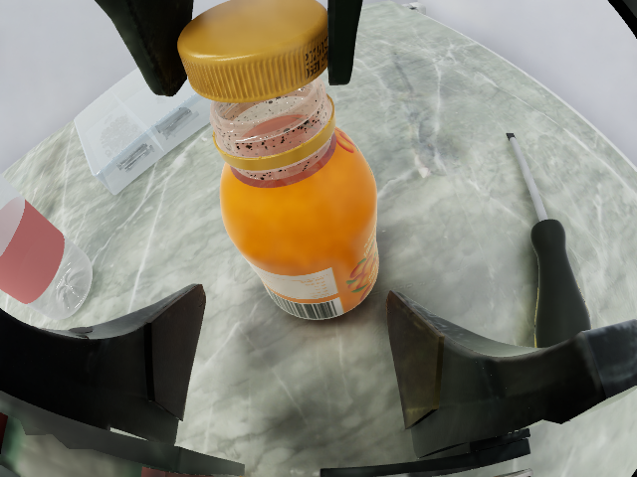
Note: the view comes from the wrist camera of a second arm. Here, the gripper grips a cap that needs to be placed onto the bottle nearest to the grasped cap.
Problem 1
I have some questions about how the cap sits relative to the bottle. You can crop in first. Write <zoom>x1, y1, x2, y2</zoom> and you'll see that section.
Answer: <zoom>150, 0, 390, 240</zoom>
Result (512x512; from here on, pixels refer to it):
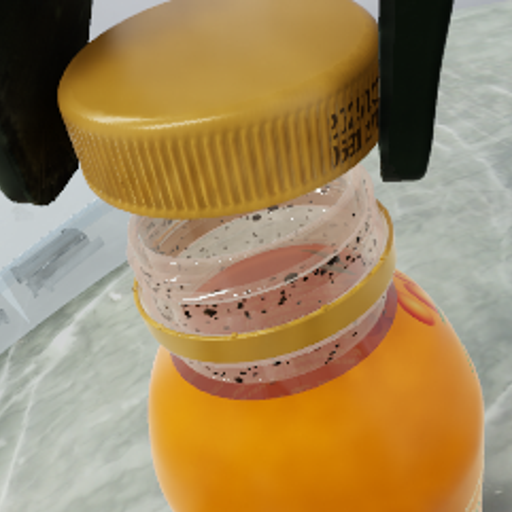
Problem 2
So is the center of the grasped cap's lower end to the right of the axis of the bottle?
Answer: Yes
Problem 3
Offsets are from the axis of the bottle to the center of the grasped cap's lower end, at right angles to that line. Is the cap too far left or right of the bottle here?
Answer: right
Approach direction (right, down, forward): [0.16, 0.54, 0.83]
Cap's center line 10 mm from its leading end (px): (218, 58)
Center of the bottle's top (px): (240, 190)
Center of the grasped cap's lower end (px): (231, 122)
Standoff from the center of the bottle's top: 11.2 mm
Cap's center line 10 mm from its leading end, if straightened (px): (210, 56)
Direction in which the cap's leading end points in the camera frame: [0.04, 0.42, 0.90]
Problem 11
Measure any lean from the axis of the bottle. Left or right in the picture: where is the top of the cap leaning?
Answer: Right
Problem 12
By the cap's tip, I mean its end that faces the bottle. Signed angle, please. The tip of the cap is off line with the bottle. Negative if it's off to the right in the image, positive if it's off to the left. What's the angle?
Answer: 4°
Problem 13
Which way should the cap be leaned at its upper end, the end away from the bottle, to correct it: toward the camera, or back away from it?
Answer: Back away from it
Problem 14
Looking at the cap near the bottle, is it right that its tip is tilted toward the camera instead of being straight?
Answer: No
